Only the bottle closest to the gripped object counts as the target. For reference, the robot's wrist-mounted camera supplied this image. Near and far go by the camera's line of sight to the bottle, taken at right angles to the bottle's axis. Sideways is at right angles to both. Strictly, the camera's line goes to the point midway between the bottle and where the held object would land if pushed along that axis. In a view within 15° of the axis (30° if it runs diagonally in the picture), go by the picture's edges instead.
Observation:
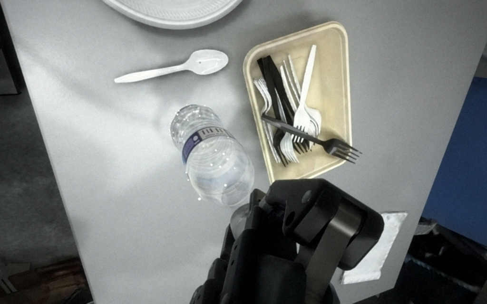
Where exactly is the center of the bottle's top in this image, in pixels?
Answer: (239, 201)

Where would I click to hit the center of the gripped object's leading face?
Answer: (249, 218)

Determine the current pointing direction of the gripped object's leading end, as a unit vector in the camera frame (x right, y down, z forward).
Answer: [-0.23, -0.41, 0.88]

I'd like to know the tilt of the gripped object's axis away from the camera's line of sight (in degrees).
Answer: 41.7

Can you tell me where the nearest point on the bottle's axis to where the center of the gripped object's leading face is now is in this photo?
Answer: (249, 219)

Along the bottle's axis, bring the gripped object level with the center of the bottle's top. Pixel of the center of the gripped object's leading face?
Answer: (239, 201)
